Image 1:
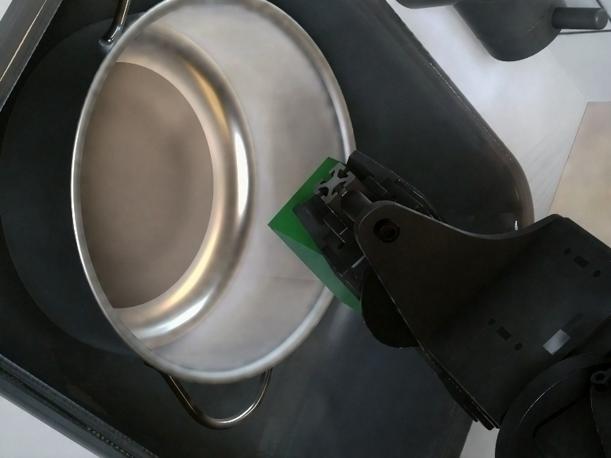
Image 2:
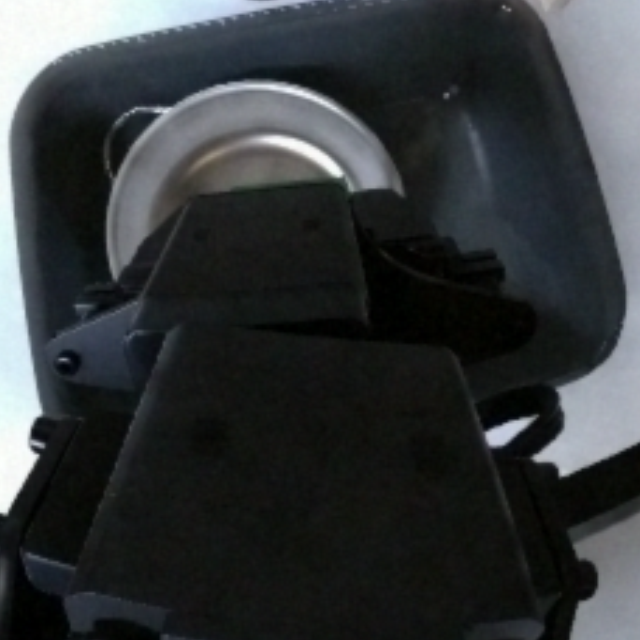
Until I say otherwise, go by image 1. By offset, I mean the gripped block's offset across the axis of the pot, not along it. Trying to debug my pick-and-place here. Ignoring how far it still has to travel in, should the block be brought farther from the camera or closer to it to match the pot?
Closer

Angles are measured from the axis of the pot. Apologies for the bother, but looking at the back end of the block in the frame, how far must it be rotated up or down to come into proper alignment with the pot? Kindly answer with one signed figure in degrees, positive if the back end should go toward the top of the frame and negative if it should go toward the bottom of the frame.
+13°

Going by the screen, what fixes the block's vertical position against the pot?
Bring it higher

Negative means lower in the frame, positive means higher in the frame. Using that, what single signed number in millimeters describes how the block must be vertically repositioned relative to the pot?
+12 mm

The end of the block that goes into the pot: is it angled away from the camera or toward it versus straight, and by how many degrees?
Away from the camera, 17°

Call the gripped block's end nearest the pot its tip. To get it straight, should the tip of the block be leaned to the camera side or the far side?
Lean it 17° to the camera side.
